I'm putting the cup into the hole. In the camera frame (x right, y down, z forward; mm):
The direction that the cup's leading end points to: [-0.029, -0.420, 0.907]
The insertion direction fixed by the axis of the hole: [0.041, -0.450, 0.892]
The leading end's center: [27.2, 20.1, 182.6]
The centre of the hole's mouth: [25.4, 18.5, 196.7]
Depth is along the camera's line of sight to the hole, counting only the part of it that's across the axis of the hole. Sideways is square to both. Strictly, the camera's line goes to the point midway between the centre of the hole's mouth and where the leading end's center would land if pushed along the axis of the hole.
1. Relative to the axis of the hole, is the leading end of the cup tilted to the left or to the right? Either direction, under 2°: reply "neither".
left

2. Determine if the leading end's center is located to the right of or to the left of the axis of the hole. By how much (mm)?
3 mm right

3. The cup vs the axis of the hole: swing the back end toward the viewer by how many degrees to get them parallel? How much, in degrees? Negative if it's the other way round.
-1

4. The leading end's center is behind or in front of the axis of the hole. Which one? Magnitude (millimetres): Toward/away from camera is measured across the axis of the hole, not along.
4 mm in front
